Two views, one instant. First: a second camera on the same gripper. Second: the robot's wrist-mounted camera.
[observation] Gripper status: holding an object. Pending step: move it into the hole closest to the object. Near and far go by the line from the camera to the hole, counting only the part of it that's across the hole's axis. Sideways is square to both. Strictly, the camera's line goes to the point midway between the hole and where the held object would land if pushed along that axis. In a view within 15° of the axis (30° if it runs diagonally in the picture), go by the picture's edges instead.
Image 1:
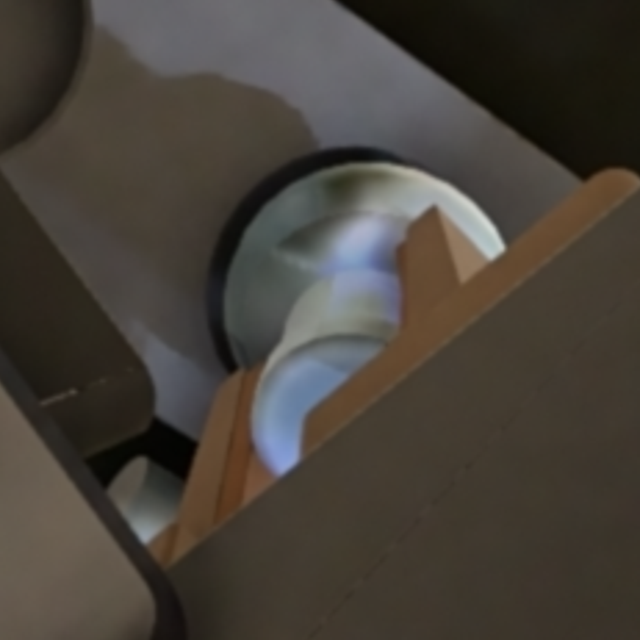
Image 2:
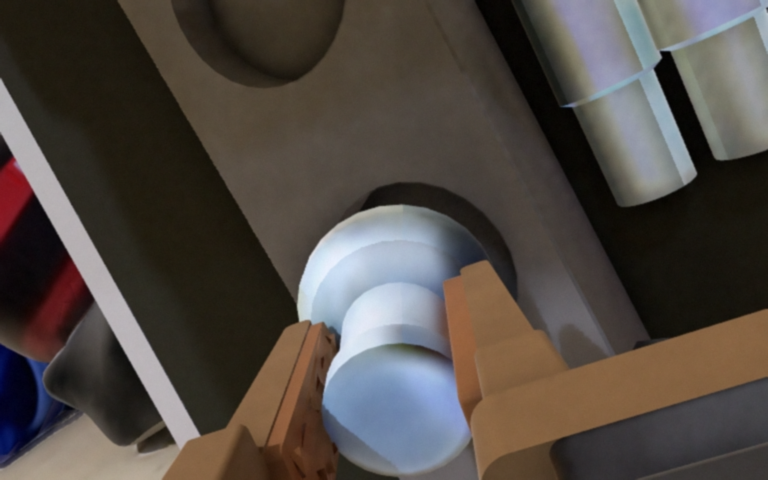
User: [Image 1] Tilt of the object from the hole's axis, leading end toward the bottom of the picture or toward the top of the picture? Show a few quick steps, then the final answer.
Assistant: Leading end at (371, 301)
10 mm back along its center line: (365, 334)
If it were straight, that would be at (397, 319)
The difference has a component of 15.5 px toward the bottom of the picture
At about 8.86 px/mm, that's 15.5 / 8.86 = 1.7 mm
Its rear end leans asin(1.7 / 10) = 10° that way, so its leading end points toward the top of the picture
Final answer: Up

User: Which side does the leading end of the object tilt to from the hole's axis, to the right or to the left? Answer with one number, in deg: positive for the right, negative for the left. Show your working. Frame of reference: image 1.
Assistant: Leading end at (371, 301)
10 mm back along its center line: (365, 334)
If it were straight, that would be at (397, 319)
The difference has a component of 29.0 px to the left
At about 8.7 px/mm, that's 29.0 / 8.7 = 3.3 mm
Its rear end leans asin(3.3 / 10) = 19° that way, so its leading end points to the right
Final answer: +19

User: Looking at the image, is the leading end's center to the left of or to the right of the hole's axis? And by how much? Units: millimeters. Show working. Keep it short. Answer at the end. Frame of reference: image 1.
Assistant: Leading end at (371, 301), hole at (350, 292)
Gap along the axis ≈ 8.3 mm
Pushed straight in, it lands at (351, 288)
Its miss has a component of 1.5 px to the right
Scale that way ≈ 7.87 px/mm
Offset = 1.5 / 7.87 = 0.2 mm
Final answer: Right, 0.2 mm
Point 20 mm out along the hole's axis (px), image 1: (400, 326)
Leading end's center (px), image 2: (399, 299)
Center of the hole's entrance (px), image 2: (418, 278)
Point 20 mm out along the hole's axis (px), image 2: (373, 328)
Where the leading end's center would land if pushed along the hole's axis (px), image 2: (416, 280)

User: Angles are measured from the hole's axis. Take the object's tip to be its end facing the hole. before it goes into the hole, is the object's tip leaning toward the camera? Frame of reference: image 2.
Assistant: no

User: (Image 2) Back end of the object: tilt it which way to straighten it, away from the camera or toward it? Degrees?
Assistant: Away from the camera, 15°

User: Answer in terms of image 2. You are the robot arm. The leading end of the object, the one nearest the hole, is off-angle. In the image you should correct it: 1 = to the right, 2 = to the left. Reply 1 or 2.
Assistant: 1
